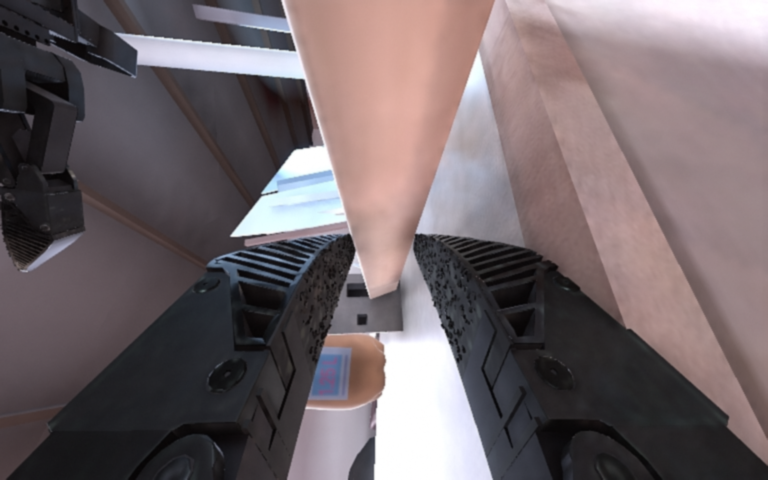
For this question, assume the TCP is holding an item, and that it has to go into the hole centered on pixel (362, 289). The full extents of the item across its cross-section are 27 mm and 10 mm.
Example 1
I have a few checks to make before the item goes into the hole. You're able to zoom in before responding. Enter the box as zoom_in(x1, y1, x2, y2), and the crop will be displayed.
zoom_in(320, 210, 450, 340)
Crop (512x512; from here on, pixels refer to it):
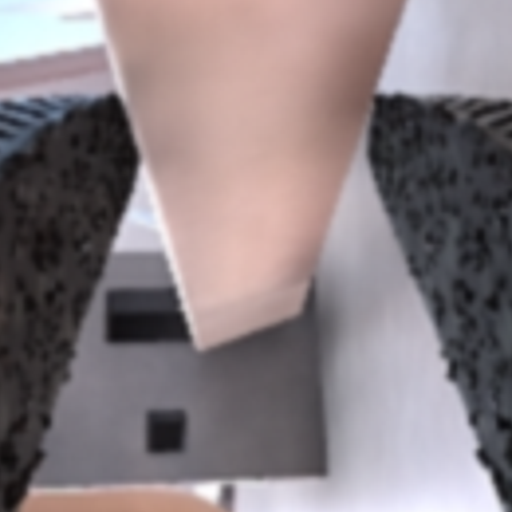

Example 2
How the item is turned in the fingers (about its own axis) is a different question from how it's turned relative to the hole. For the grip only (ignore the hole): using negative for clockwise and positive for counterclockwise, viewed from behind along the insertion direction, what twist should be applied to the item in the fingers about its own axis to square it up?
-20°

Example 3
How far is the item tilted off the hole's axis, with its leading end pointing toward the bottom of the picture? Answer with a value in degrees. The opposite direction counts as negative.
-1

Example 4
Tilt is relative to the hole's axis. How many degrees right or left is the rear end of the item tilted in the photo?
6° left.

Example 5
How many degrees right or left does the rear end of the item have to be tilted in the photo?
6° right.

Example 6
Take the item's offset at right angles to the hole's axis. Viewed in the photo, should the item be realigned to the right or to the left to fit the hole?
Left

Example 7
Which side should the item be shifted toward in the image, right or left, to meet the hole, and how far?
Left, 19 mm

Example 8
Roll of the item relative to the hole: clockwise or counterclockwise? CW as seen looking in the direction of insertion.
Counterclockwise

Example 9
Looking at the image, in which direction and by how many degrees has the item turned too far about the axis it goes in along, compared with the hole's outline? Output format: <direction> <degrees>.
counterclockwise 18
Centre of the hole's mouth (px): (166, 314)
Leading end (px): (243, 313)
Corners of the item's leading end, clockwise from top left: (184, 312), (287, 275), (301, 313), (197, 352)
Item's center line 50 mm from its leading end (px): (244, 265)
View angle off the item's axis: 10°
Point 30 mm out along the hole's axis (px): (169, 288)

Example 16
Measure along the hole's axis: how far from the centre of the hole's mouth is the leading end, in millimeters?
Can't tell exactly when looking along the axis: probably 1 to 25 mm. A side view would help.
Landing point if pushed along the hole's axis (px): (240, 318)
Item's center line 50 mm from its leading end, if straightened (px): (269, 263)
